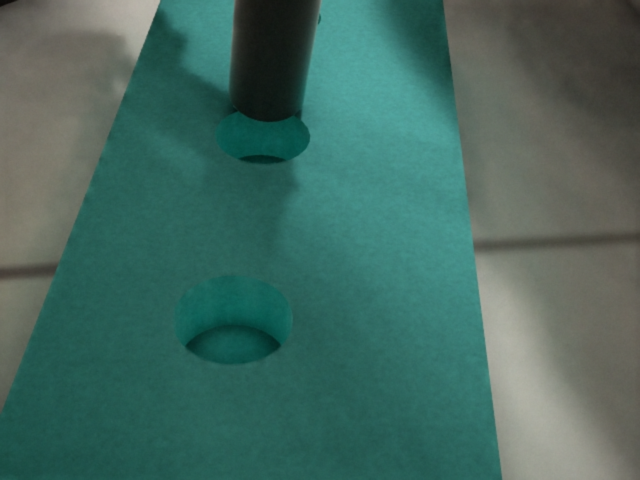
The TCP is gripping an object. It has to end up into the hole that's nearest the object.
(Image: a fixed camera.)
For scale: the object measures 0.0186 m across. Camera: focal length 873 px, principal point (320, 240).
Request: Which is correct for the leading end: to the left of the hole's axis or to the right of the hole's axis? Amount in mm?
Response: 0.6 mm right
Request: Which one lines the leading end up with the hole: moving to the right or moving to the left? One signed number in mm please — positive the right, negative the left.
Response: -0.6
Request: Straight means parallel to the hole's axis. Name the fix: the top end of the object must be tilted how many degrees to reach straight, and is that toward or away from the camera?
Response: 14.0 degrees away from the camera
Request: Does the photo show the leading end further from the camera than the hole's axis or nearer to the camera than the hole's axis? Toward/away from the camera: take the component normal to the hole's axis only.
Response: further
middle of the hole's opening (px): (262, 134)
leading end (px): (266, 93)
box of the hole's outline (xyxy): [214, 107, 310, 164]
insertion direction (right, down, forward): [-0.06, 0.74, 0.67]
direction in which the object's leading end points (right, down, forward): [-0.14, 0.55, 0.83]
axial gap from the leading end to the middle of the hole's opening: 2.7 mm
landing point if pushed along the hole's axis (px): (266, 102)
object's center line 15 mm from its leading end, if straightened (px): (268, 39)
